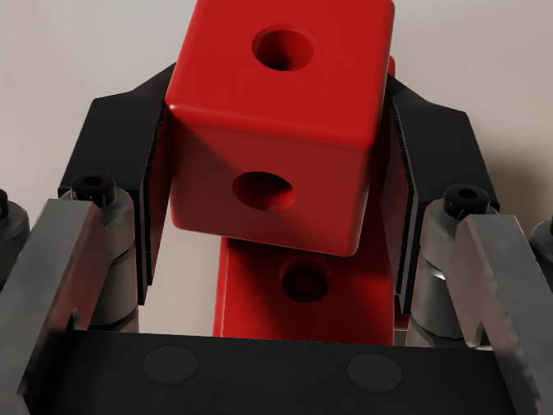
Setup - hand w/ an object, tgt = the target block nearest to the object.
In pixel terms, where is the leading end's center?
(277, 174)

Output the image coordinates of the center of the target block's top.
(311, 193)

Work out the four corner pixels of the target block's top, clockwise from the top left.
(241, 42), (395, 51), (393, 369), (214, 357)

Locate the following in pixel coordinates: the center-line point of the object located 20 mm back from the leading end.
(281, 106)

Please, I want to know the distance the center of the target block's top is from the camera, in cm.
19.0 cm

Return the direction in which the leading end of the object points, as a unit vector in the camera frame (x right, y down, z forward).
[-0.02, 0.63, 0.78]

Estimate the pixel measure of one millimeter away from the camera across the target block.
4.6

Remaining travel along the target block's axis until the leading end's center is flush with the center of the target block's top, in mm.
7.8 mm

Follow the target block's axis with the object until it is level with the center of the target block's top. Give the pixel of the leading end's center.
(276, 188)

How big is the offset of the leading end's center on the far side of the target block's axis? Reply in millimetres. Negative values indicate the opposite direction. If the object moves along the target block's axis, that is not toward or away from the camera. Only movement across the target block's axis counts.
0.4

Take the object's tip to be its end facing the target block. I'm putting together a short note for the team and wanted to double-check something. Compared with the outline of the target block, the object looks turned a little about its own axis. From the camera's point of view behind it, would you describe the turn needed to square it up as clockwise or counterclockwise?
Counterclockwise

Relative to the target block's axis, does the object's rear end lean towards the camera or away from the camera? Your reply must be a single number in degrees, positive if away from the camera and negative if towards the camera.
14

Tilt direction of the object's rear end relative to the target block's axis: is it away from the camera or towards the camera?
away

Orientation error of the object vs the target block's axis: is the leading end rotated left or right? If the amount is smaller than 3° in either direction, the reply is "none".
none

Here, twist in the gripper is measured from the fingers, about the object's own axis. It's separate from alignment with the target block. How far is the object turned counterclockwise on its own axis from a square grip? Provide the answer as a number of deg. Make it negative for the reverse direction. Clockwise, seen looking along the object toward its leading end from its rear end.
-8

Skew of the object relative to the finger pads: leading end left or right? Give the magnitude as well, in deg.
0°
